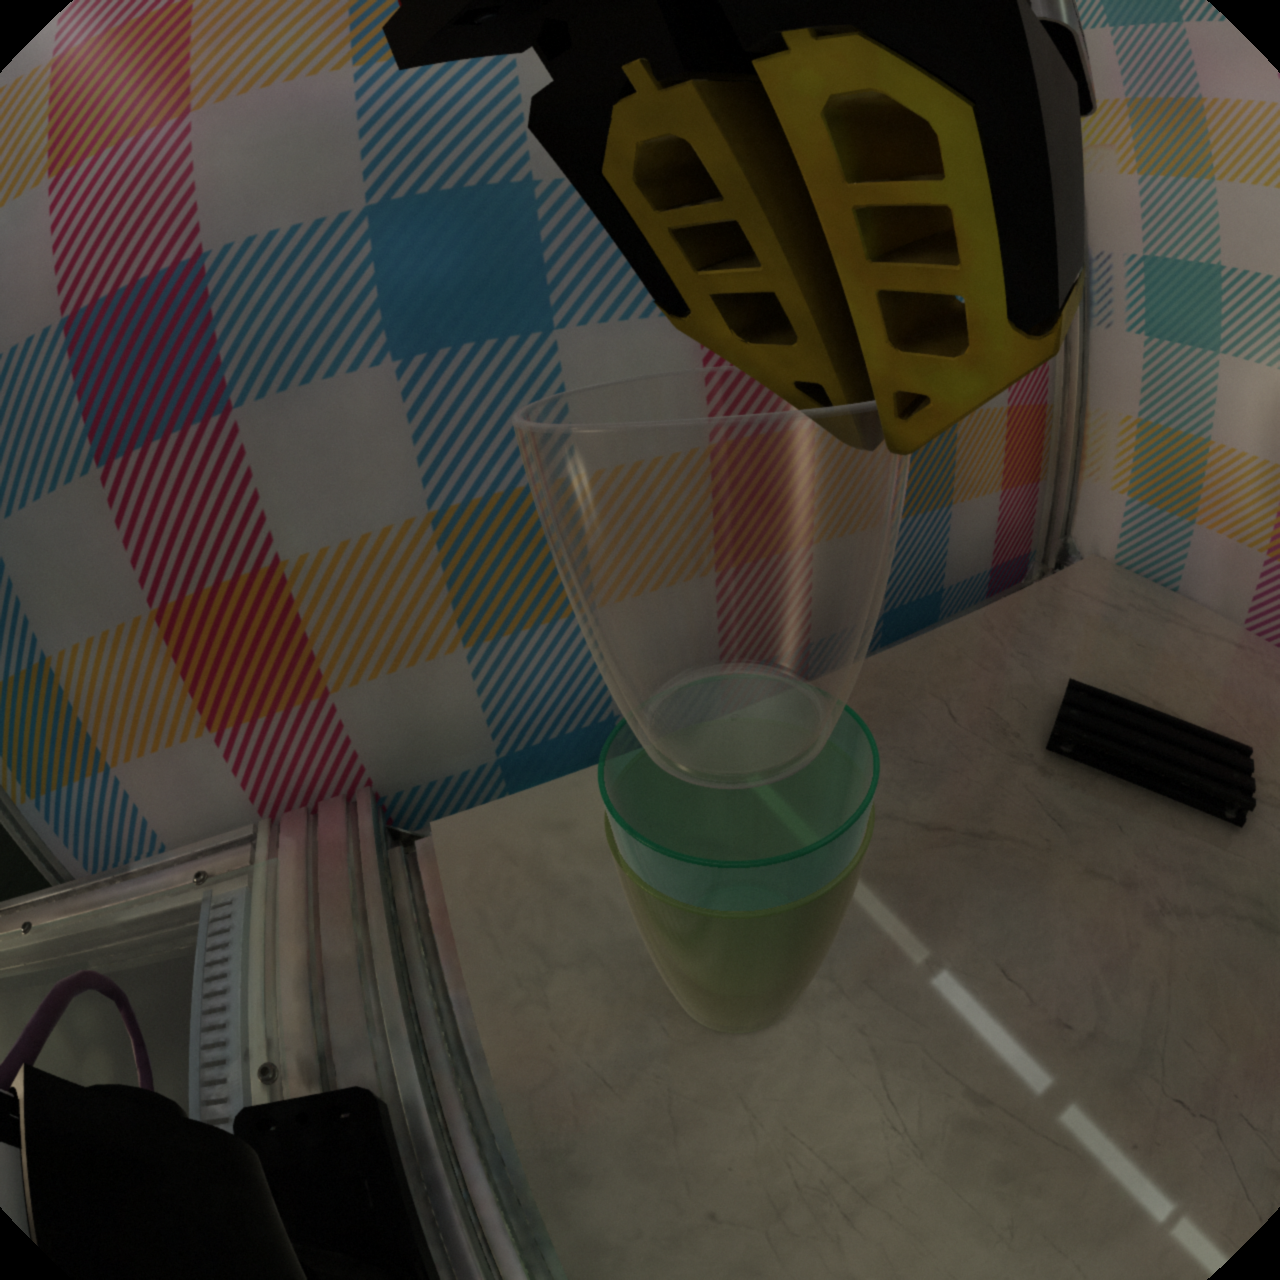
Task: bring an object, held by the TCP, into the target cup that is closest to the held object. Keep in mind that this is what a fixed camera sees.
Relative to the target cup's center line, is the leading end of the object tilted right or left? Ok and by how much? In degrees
0°
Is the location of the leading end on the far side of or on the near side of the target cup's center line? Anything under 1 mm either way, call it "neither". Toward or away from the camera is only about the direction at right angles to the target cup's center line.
near side
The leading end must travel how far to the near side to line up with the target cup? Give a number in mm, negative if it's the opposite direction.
-5
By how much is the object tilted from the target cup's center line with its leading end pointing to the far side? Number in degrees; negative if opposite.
0
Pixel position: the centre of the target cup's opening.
(738, 753)
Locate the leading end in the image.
(734, 722)
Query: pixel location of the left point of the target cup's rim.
(604, 756)
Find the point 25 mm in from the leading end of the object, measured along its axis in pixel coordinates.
(730, 635)
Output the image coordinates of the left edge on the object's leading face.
(639, 725)
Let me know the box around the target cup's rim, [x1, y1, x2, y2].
[604, 676, 872, 861]
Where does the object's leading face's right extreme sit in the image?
(830, 717)
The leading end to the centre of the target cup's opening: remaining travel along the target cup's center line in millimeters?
16 mm
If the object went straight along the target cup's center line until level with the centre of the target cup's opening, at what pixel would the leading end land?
(736, 767)
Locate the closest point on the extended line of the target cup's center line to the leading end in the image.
(737, 708)
